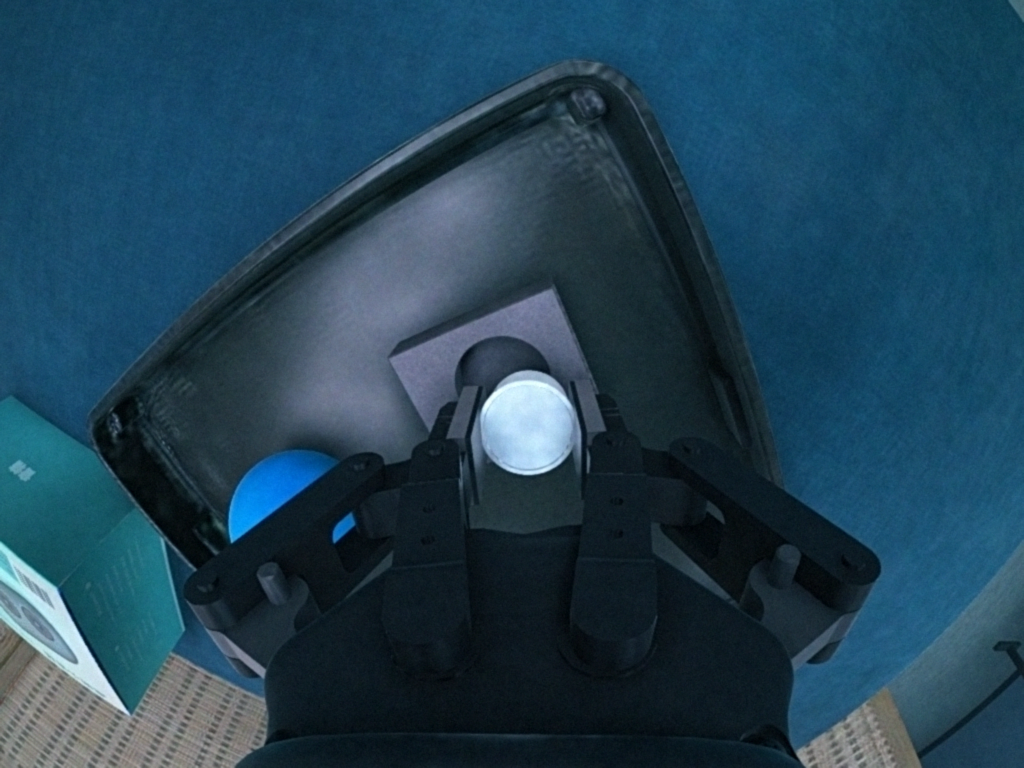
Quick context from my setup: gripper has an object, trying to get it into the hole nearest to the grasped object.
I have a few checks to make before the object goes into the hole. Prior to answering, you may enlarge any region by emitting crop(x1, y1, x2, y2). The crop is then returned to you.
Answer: crop(440, 290, 660, 510)
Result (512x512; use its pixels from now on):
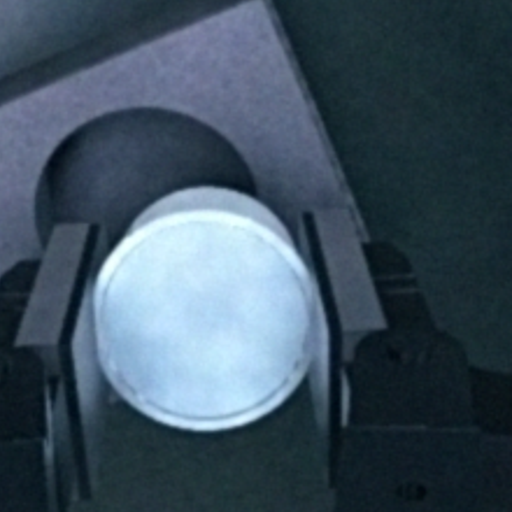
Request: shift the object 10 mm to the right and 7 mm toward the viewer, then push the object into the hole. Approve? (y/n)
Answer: No. That move goes the wrong way. Tilt the object's rear end 12° away from the viewer, pivoting on its leading end. Shift the object 10 mm to the left and 7 mm toward the viewer. Then slide it straight in.
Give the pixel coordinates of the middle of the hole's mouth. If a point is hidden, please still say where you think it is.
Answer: [146, 215]
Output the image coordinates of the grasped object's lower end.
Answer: [207, 277]
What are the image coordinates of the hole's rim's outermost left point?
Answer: [33, 207]
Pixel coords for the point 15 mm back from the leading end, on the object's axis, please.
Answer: [205, 304]
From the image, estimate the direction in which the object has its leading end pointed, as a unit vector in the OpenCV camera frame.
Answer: [0.05, -0.20, 0.98]
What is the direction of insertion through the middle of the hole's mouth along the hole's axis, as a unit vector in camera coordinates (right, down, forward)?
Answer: [0.04, -0.40, 0.91]
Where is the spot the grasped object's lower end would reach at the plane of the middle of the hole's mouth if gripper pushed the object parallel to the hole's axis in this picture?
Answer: [207, 261]
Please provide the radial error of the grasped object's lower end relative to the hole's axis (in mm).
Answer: 12
